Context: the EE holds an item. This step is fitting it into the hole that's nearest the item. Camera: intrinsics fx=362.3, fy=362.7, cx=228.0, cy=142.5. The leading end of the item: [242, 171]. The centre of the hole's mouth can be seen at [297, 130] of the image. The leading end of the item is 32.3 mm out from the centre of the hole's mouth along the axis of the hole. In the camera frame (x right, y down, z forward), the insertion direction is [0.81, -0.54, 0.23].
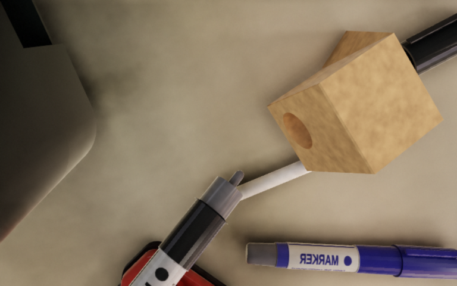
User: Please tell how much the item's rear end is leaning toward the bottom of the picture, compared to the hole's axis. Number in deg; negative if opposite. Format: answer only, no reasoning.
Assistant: 16

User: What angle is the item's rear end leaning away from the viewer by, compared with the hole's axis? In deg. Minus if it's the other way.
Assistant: -1

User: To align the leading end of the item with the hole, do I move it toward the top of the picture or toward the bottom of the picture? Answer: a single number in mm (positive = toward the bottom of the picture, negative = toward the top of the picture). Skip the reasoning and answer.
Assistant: -0.6

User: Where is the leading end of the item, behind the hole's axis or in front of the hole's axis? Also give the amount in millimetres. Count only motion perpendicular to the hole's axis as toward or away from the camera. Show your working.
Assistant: Leading end at [242, 171], hole at [297, 130]
Gap along the axis ≈ 32.3 mm
Pushed straight in, it lands at [293, 135]
Its miss has a component of 5.4 px away from the viewer
Scale that way ≈ 0.8 px/mm
Offset = 5.4 / 0.8 = 6.8 mm
Answer: 6.8 mm behind
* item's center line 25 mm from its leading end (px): [209, 212]
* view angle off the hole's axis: 67°
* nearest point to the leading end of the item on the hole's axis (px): [244, 168]
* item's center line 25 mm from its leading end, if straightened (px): [199, 201]
